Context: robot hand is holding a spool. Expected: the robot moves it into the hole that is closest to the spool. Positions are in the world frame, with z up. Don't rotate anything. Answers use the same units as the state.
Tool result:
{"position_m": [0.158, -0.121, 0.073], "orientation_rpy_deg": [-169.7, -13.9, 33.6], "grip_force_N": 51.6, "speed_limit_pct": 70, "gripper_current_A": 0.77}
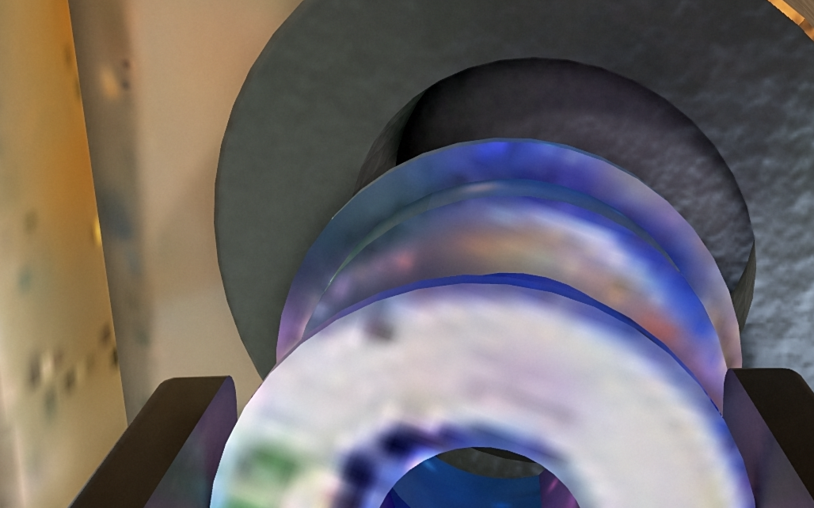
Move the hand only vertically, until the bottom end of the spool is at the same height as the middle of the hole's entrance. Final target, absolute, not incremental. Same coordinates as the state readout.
[0.158, -0.121, 0.054]
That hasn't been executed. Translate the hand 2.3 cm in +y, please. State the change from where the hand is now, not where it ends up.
[0.000, 0.023, 0.000]
